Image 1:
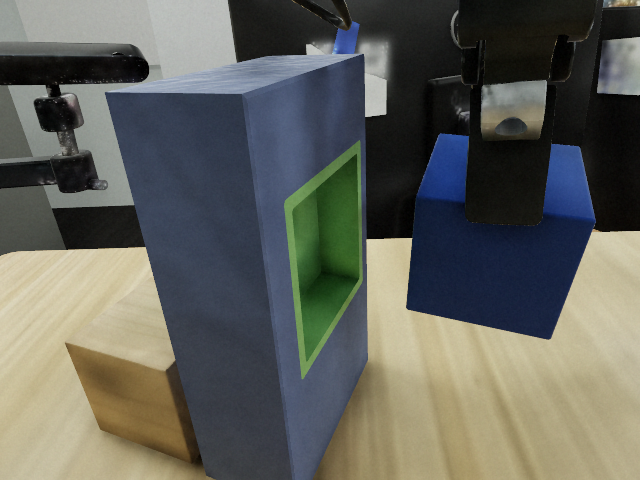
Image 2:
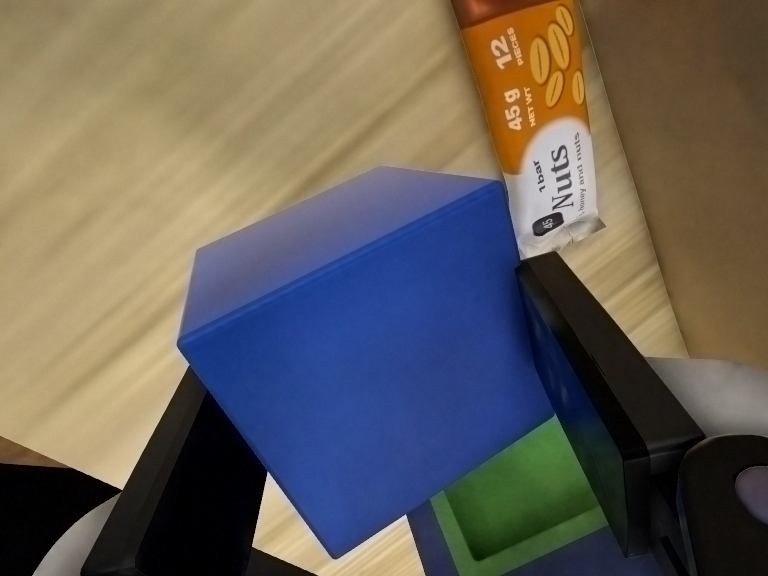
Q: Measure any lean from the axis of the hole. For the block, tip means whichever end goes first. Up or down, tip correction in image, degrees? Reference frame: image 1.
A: Down 2°
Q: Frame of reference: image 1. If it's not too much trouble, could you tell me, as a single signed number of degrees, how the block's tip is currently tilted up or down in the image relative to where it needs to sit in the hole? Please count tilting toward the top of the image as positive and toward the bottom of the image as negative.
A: +2°
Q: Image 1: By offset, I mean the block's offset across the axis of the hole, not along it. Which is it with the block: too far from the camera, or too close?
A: Too far from the camera, 26.4 mm.
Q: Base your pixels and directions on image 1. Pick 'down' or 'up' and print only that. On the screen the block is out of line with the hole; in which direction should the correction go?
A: down
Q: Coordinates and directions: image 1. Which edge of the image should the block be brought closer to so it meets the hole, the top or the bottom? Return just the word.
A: bottom
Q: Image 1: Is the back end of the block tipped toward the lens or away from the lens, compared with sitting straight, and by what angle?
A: Away from the lens, 4°
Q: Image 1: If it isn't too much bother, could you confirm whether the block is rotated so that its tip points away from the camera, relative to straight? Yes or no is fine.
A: No
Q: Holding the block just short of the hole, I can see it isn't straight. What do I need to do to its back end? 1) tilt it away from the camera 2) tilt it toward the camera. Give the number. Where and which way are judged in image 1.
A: 2
